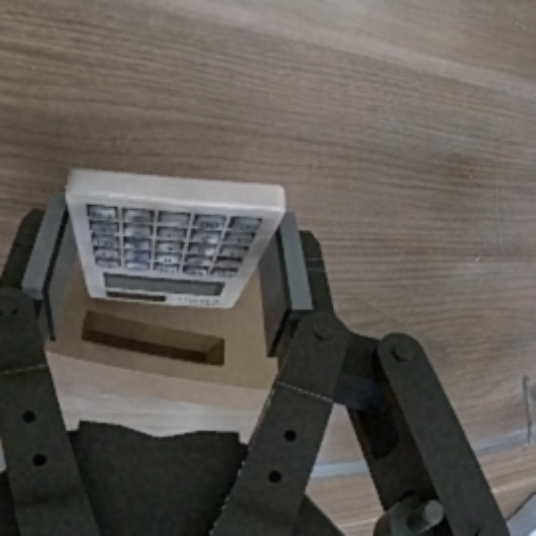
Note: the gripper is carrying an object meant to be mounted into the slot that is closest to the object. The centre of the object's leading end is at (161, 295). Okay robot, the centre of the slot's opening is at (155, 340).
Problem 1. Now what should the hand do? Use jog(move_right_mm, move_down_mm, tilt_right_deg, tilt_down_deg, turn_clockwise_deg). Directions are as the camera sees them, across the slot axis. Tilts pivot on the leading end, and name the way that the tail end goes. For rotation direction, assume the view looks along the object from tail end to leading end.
jog(4.3, 11.7, 16, -7, 2)

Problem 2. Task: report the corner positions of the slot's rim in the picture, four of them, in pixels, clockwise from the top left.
(85, 309), (225, 337), (224, 367), (80, 340)

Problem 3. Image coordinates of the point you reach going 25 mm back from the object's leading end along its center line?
(164, 274)

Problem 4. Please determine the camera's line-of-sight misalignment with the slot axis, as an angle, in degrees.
26

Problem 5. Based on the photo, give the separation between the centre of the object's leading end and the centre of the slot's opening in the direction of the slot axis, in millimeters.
20.0

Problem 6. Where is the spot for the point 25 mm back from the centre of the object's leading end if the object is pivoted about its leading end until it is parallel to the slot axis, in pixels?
(183, 267)

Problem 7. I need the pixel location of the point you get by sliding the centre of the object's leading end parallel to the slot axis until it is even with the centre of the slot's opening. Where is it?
(146, 313)
